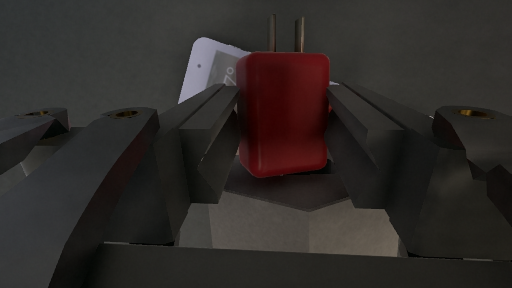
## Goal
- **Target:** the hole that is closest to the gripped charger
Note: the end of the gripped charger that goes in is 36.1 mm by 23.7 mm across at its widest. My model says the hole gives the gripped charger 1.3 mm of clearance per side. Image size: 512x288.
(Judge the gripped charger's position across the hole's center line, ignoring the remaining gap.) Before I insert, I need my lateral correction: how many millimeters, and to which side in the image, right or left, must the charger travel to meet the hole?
7 mm, right
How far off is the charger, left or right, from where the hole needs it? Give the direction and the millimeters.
7 mm left
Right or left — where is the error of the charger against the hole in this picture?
Left
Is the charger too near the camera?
Yes
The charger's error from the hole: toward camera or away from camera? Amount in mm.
Toward camera, 14 mm.
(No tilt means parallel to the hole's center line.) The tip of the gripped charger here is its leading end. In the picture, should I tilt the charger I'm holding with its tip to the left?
No
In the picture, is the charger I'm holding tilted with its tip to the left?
Yes
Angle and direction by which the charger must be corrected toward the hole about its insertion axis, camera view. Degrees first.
22.3° clockwise
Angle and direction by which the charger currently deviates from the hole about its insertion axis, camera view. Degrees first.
22.3° counterclockwise
